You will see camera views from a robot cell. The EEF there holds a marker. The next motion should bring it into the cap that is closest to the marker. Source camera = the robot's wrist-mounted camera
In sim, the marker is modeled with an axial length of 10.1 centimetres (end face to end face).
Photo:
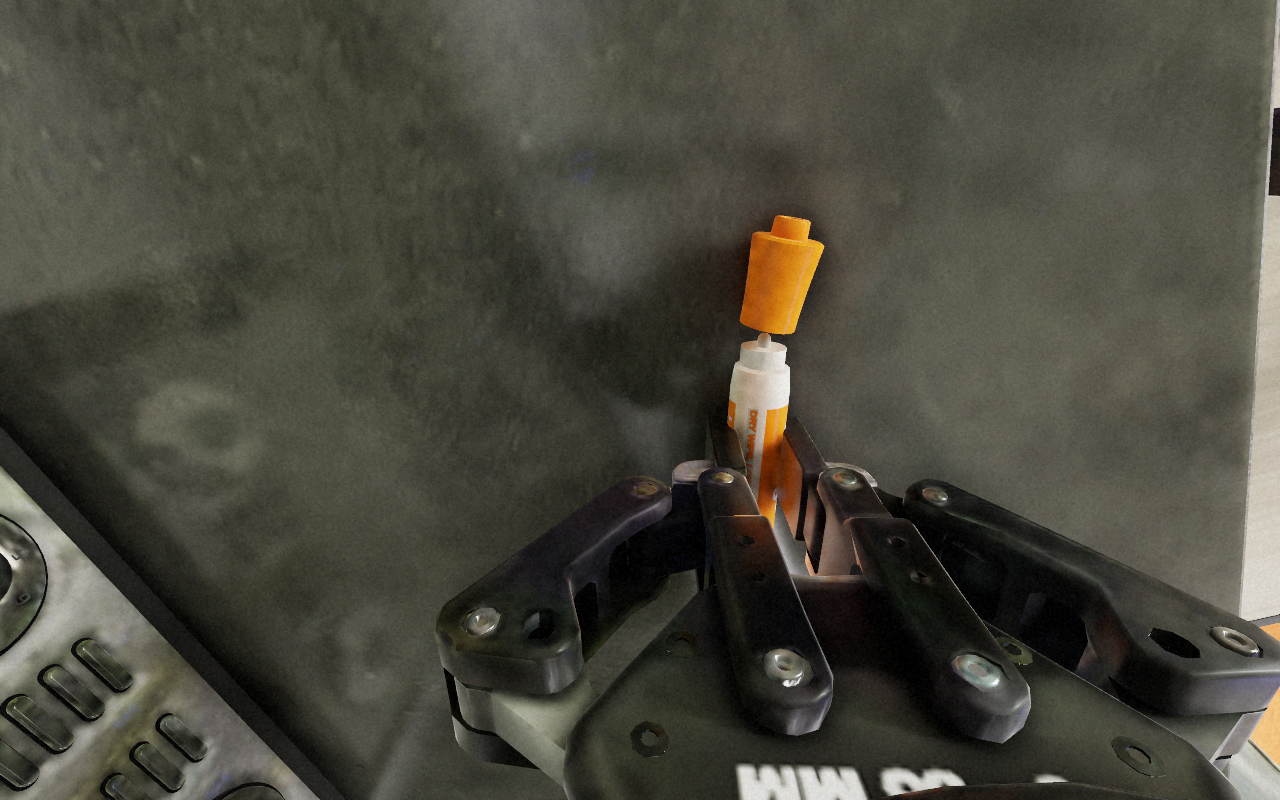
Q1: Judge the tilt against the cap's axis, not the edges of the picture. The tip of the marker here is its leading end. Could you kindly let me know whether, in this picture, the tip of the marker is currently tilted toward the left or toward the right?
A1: The tip is tilted toward the left.

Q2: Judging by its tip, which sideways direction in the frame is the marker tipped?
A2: Left

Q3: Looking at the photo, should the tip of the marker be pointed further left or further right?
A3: It should be pointed further right.
